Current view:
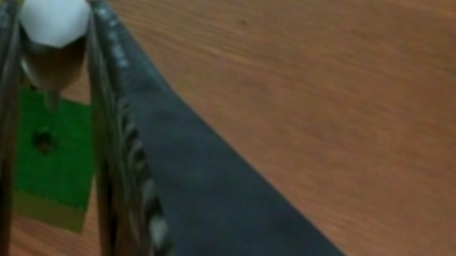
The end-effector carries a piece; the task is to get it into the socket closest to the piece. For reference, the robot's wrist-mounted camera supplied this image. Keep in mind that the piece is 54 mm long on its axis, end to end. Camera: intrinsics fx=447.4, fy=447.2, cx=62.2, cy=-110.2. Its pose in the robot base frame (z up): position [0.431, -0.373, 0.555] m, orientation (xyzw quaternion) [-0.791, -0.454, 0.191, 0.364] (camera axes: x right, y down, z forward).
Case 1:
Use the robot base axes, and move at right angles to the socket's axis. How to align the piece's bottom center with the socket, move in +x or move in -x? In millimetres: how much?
+x, 2.2 mm
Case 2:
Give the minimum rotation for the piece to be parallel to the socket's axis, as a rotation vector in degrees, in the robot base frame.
[-2, -3, 0]
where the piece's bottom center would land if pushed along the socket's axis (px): [52, 127]
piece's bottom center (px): [52, 109]
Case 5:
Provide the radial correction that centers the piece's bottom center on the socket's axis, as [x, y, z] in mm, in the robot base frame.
[2.2, -3.8, 0.0]
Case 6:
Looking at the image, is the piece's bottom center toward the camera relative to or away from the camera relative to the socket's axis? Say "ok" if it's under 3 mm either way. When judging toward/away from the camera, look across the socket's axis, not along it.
away
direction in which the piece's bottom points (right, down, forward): [-0.02, 0.71, 0.70]
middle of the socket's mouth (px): [44, 141]
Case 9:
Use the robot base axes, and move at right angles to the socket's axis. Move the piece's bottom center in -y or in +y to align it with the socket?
-y
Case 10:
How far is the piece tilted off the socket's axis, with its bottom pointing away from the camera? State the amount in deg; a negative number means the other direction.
+3
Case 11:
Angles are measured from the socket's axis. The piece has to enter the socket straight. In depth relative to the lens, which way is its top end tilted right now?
Toward the lens
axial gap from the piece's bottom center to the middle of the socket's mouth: 13.2 mm
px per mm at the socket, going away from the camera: 3.6
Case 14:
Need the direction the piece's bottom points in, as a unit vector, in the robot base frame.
[-0.05, 0.03, -1.00]
